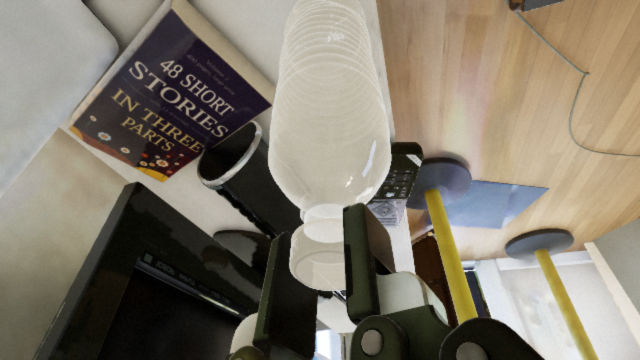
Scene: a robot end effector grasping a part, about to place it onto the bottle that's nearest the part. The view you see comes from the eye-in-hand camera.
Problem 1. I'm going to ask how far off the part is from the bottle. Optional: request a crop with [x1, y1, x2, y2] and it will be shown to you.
[230, 150, 410, 330]
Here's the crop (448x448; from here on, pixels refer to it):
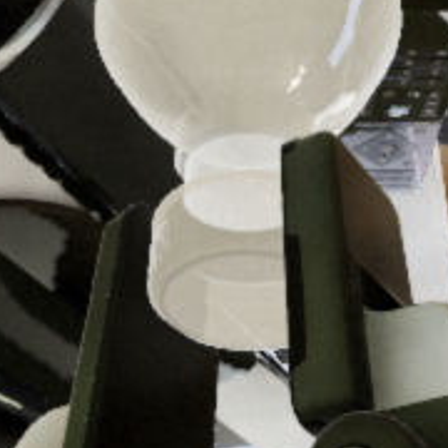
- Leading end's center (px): (249, 232)
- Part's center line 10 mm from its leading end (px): (248, 294)
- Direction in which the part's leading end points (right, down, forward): [0.04, -0.66, 0.75]
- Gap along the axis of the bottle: 13.1 mm
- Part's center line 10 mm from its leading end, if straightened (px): (250, 300)
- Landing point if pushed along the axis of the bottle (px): (248, 155)
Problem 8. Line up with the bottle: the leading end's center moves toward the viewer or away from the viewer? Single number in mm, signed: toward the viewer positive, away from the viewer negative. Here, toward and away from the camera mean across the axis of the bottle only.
-14.2
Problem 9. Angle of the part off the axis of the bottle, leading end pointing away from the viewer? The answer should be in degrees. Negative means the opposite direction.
9
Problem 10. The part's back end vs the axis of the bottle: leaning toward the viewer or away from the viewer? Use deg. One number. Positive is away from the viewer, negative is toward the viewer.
-9
